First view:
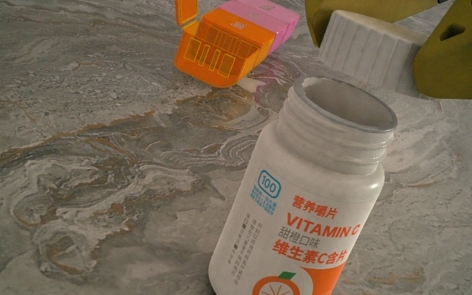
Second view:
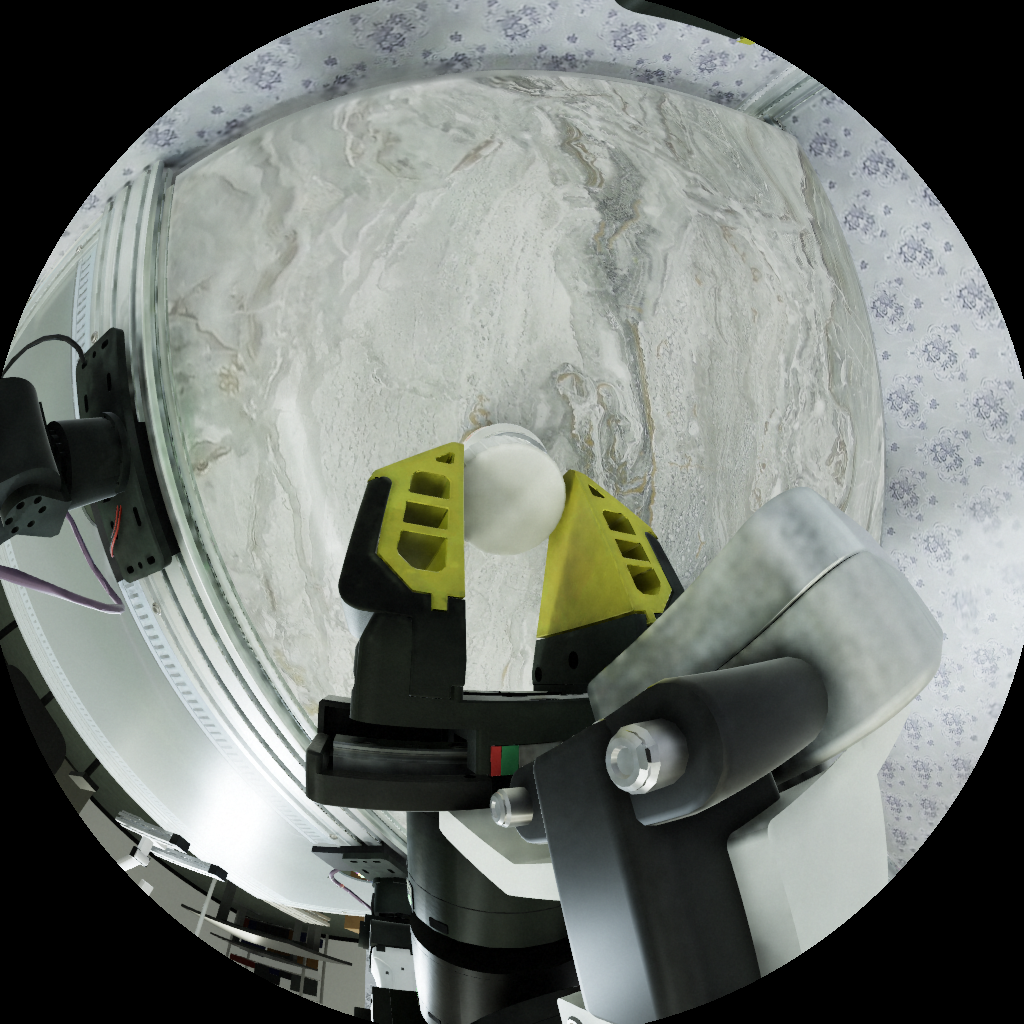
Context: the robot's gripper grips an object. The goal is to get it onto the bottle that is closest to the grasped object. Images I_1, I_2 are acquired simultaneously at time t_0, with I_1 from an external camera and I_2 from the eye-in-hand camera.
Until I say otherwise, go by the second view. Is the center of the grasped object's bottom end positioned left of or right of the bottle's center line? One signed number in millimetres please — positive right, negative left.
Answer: -5.5
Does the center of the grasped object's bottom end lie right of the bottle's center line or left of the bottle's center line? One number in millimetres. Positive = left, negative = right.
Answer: +5.5
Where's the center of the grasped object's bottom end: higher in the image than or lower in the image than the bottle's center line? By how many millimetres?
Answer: lower, 3.9 mm
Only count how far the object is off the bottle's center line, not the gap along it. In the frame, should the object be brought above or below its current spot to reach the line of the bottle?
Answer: Above
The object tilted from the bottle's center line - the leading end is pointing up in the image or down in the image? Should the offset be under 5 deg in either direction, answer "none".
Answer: up
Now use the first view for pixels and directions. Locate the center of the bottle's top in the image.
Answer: (346, 101)
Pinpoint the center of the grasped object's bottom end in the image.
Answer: (380, 77)
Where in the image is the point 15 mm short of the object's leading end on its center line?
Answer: (396, 31)
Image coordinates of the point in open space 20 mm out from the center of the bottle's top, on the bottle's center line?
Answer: (371, 44)
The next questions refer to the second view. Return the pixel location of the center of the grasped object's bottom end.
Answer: (500, 490)
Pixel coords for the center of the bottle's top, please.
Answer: (510, 475)
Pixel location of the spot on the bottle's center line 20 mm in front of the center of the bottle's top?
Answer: (518, 482)
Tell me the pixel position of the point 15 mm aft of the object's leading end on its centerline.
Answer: (511, 502)
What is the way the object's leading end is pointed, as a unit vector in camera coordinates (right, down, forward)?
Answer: [-0.27, -0.34, 0.90]
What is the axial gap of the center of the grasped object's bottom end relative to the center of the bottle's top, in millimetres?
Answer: 11.1 mm
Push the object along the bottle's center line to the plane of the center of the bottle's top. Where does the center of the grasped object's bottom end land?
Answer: (497, 485)
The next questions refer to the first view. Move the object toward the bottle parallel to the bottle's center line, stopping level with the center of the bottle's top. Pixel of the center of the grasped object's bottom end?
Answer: (366, 107)
